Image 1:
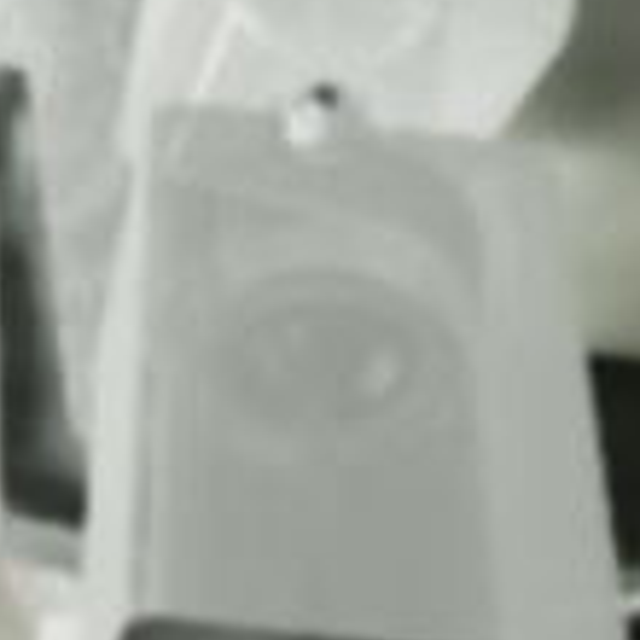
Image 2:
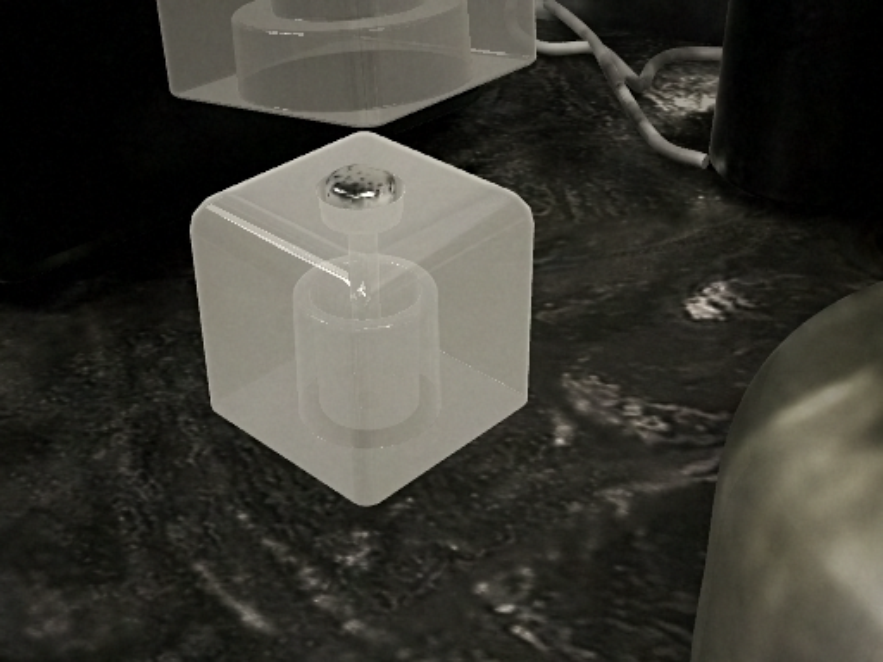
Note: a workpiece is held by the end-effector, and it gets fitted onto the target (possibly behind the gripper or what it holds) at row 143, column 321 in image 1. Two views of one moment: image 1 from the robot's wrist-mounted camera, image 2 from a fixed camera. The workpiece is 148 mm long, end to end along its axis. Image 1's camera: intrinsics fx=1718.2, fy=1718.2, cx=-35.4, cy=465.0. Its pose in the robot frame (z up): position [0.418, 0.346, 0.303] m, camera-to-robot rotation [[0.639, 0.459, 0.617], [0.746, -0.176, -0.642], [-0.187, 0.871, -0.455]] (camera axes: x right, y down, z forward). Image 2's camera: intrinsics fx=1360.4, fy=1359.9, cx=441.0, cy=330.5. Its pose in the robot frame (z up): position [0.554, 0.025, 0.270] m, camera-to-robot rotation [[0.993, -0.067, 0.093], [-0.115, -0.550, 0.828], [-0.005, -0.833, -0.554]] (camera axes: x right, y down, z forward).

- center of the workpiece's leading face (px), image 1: (308, 257)
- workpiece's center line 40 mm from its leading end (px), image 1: (316, 526)
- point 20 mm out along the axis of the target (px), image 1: (306, 270)
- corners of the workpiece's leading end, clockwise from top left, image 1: (152, 92), (565, 143), (439, 395), (94, 352)
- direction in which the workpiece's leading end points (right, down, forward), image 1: [0.09, -0.81, 0.58]
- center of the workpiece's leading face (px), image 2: (355, 79)
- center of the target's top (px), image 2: (360, 173)
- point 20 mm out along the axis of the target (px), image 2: (355, 69)
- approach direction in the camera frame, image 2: [0.00, 0.83, 0.55]
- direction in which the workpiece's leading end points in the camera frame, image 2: [0.06, 0.91, 0.42]
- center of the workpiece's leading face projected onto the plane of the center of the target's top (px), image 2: (359, 173)
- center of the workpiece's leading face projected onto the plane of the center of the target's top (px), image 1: (322, 142)
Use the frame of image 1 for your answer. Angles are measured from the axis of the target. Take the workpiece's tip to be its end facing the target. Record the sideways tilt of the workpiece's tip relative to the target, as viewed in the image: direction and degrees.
Left, 6°
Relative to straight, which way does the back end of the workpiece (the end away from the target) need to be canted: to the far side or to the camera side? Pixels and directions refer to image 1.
Far side
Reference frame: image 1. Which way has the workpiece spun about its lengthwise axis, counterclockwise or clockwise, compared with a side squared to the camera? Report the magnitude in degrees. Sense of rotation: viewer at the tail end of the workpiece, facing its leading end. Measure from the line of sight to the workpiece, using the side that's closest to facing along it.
clockwise, 15°
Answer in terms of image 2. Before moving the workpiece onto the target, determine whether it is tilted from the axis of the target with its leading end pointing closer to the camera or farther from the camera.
closer
